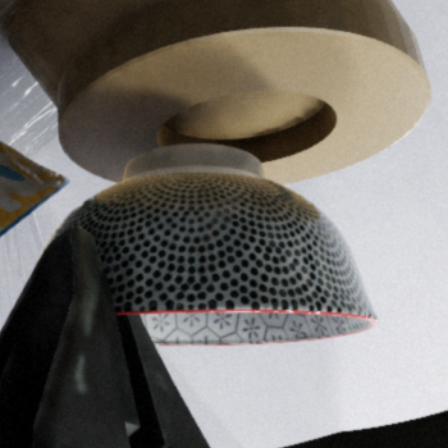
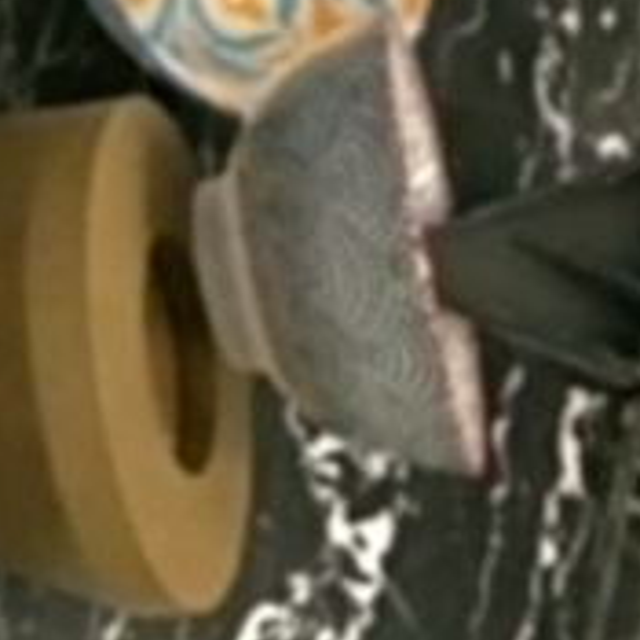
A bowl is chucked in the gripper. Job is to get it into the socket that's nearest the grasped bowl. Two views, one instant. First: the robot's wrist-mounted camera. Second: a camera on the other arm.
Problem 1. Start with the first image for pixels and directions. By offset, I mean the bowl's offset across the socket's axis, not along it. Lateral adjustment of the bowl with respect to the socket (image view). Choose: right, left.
Right

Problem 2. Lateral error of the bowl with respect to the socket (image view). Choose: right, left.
Left

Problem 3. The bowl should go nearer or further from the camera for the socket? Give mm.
Nearer, 3.0 mm.

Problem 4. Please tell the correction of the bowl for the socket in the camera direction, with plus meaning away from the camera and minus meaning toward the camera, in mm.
-3.0 mm

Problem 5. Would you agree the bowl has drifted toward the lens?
No

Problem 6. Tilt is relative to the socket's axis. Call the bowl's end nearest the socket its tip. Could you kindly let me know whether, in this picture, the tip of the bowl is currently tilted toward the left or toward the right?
The tip is tilted toward the right.
